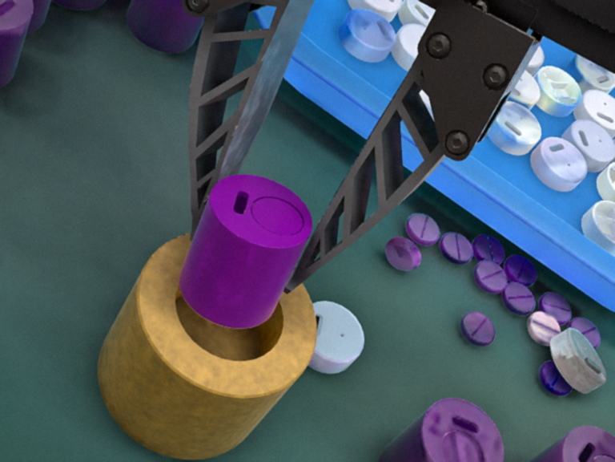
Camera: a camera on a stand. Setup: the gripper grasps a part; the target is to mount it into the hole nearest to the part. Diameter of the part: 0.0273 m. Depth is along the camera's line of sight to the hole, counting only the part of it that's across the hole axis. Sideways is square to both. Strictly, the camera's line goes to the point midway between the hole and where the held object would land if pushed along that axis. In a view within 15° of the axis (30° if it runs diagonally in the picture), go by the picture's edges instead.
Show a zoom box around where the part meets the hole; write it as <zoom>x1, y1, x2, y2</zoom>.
<zoom>90, 160, 360, 430</zoom>
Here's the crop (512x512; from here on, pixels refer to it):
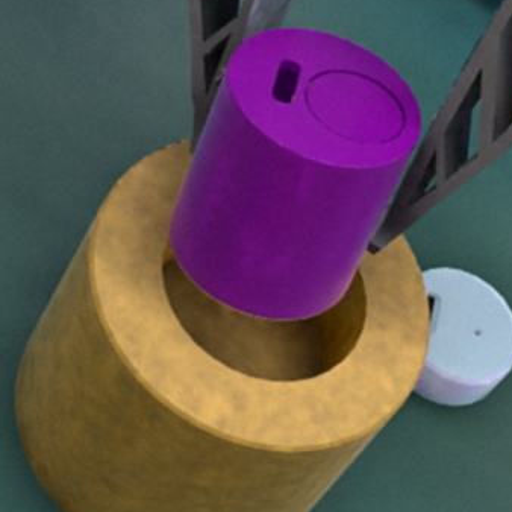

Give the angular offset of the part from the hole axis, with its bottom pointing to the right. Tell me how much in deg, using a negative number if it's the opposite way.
8

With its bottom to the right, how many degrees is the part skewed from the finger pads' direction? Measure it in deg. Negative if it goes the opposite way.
0

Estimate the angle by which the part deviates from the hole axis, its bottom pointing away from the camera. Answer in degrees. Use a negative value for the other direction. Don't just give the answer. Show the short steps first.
Bottom at (260, 248)
30 mm back along its center line: (326, 95)
If it were straight, that would be at (337, 133)
The difference has a component of 28.5 px further from the camera
At about 5.64 px/mm, that's 28.5 / 5.64 = 5.1 mm
Its upper end leans asin(5.1 / 30) = 10° that way, so its bottom points nearer to the camera
So: -10

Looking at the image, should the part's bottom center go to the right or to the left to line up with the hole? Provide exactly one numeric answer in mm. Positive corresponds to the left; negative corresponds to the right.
-3.5

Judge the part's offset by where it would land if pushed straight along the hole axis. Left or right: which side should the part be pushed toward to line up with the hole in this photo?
right

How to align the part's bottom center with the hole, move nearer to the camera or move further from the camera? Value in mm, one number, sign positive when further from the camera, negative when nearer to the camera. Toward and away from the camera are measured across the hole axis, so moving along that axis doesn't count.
-0.5

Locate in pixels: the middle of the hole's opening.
(266, 284)

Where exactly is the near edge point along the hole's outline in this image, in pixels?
(215, 359)

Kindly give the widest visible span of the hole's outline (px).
217 px

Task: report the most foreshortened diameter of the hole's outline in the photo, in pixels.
174 px

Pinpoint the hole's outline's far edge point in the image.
(313, 213)

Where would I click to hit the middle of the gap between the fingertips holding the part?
(267, 222)

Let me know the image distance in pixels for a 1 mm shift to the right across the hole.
6.9

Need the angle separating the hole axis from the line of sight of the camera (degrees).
37°

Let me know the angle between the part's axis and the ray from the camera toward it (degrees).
48°

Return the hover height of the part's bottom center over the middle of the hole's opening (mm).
5.5 mm

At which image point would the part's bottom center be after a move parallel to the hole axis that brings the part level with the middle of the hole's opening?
(247, 268)

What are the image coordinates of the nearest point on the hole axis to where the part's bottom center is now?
(279, 265)

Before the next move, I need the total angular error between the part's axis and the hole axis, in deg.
13°
